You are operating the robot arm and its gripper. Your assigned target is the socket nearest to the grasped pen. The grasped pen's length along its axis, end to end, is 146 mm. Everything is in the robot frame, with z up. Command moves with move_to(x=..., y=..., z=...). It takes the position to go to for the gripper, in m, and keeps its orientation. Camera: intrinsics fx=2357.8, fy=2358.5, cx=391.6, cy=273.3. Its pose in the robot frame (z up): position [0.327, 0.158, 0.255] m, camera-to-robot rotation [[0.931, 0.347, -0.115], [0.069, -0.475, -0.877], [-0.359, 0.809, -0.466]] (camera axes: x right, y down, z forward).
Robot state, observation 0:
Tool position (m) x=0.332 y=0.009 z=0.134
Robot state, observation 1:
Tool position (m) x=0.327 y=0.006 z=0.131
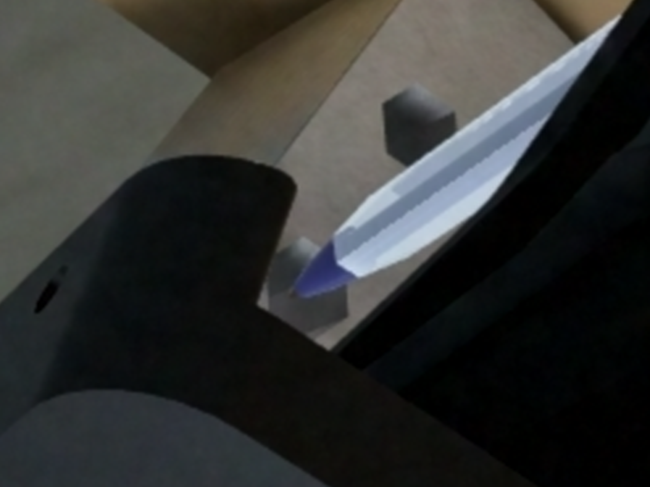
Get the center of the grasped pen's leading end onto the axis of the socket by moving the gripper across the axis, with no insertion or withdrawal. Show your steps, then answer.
Now at x=0.327 y=0.006 z=0.131
Move by x=0.001 y=-0.001 z=-0.002
x: 0.327 + 0.001 = 0.328
y: 0.006 - 0.001 = 0.005
z: 0.131 - 0.002 = 0.129
Answer: move_to(x=0.328, y=0.005, z=0.129)
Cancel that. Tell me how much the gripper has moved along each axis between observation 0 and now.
x=-0.005 y=-0.003 z=-0.003
